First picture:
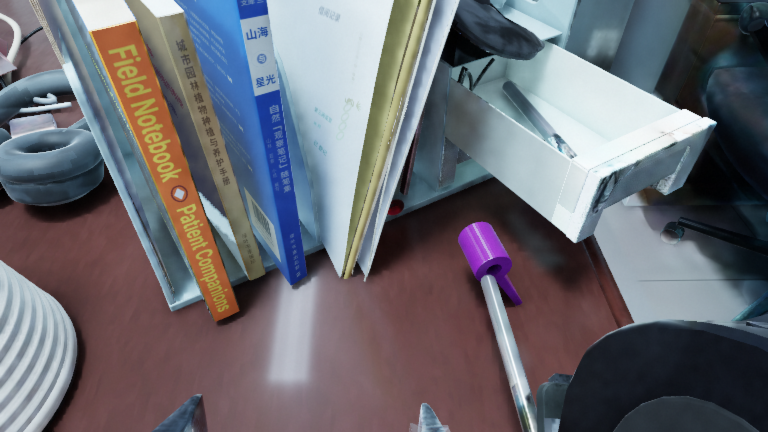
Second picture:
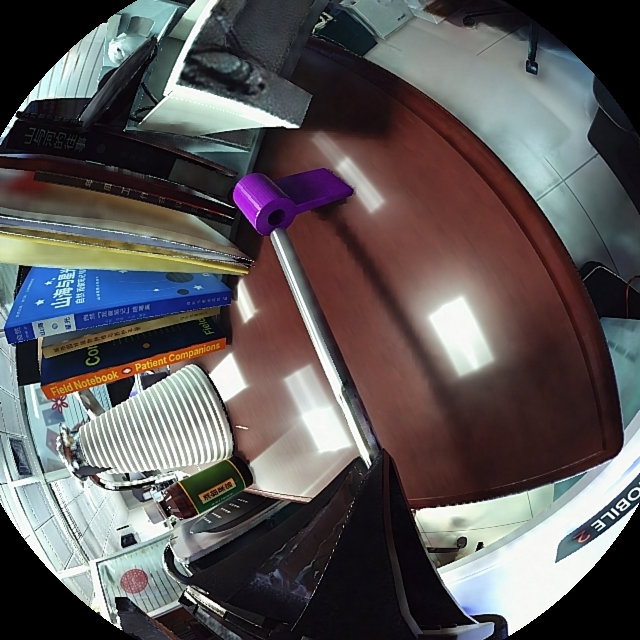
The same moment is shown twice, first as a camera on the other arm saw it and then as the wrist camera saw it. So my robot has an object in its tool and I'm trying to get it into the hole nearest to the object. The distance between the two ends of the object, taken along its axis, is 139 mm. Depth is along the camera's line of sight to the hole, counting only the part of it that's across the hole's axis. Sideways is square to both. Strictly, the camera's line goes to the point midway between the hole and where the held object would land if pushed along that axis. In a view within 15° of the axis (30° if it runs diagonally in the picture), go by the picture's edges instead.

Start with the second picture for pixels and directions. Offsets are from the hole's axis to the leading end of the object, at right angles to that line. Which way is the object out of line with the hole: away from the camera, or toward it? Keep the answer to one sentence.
It is out of line away from the camera.

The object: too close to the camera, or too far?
Too far

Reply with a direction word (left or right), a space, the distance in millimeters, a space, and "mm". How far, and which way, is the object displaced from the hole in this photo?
left 4.6 mm

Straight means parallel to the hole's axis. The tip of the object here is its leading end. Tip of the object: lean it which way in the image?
Left

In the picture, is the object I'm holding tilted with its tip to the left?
No

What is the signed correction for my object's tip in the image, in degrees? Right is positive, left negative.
-13°
